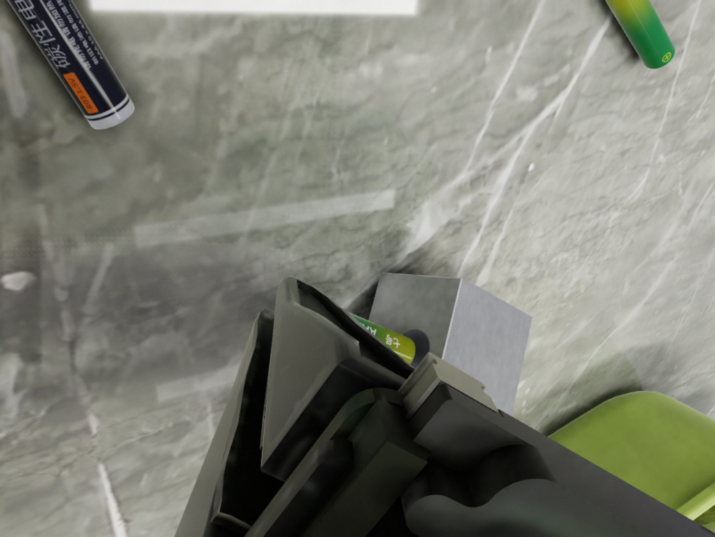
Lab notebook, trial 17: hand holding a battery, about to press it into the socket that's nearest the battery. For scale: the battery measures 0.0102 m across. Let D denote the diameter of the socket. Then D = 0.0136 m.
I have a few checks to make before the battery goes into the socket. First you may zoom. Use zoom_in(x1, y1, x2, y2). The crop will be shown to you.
zoom_in(340, 320, 440, 420)
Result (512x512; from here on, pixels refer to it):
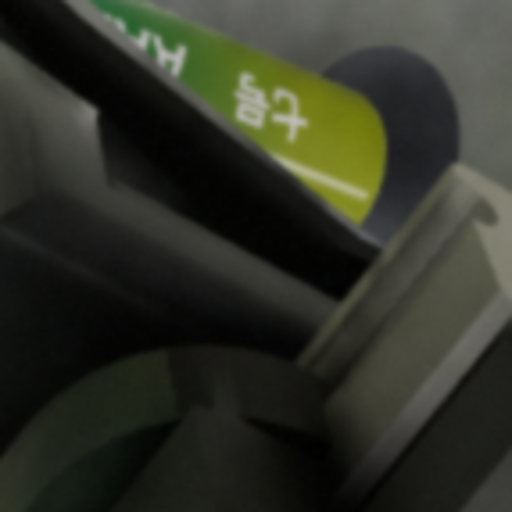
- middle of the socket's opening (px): [368, 154]
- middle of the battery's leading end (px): [331, 172]
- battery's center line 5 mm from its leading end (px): [271, 148]
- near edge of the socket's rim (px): [452, 183]
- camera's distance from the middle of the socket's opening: 18.1 cm
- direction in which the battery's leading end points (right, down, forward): [0.76, 0.37, 0.54]
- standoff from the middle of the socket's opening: 0.0027 m
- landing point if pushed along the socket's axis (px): [358, 182]

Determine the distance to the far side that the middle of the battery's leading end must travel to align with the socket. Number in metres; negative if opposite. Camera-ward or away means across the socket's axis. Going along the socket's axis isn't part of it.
-0.0001

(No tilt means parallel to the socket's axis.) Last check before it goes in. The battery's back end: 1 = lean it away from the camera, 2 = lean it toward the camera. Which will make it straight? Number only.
2

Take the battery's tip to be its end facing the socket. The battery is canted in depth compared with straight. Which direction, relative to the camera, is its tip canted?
Toward the camera
